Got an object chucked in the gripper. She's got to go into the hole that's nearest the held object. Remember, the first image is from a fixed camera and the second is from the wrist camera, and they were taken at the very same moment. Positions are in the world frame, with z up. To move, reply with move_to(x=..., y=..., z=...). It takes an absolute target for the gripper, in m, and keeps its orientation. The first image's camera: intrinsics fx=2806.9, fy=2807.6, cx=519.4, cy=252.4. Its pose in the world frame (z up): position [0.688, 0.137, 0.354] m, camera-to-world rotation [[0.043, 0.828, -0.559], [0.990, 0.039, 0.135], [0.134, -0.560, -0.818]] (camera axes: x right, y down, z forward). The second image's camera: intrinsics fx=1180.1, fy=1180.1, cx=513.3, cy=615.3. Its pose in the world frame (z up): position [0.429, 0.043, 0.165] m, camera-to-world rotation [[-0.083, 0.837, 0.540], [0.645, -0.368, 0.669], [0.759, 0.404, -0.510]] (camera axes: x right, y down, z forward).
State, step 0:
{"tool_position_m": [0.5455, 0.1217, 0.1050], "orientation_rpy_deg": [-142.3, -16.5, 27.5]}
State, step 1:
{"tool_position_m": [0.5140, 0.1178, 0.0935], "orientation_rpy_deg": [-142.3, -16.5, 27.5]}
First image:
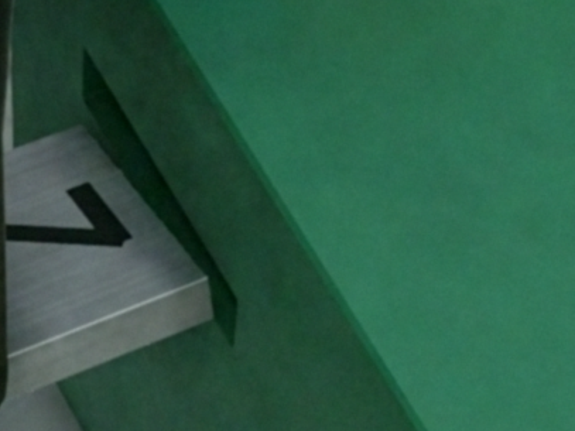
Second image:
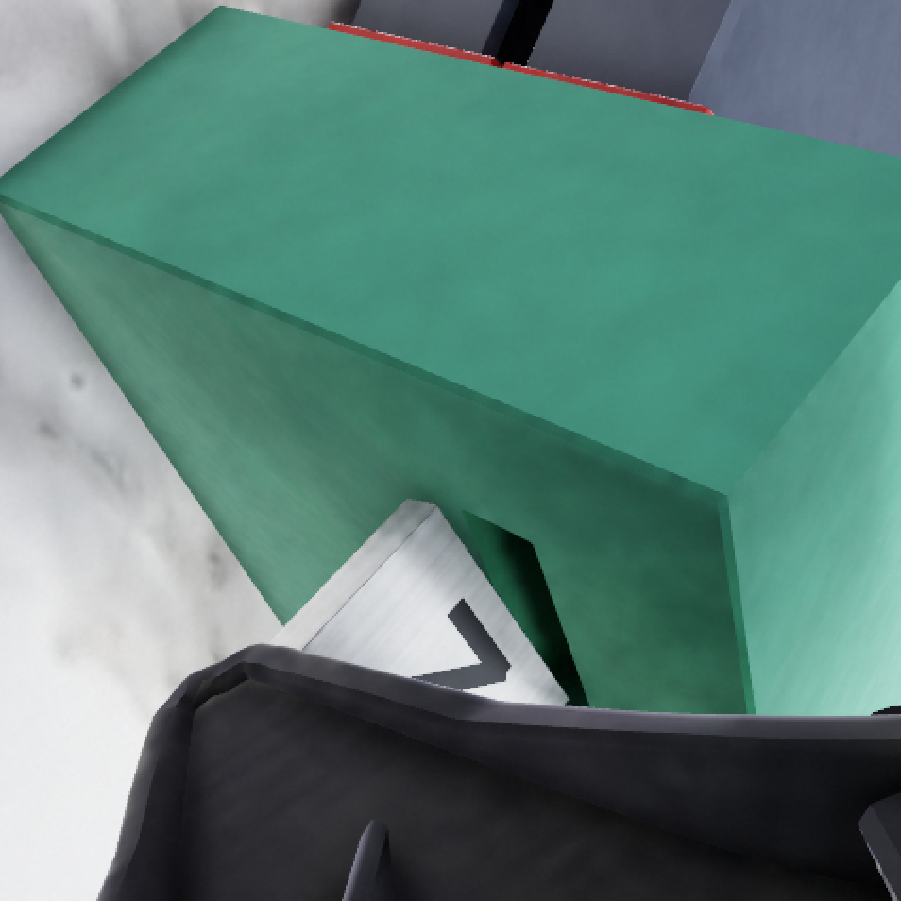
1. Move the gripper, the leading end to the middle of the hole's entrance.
move_to(x=0.5149, y=0.1188, z=0.0992)
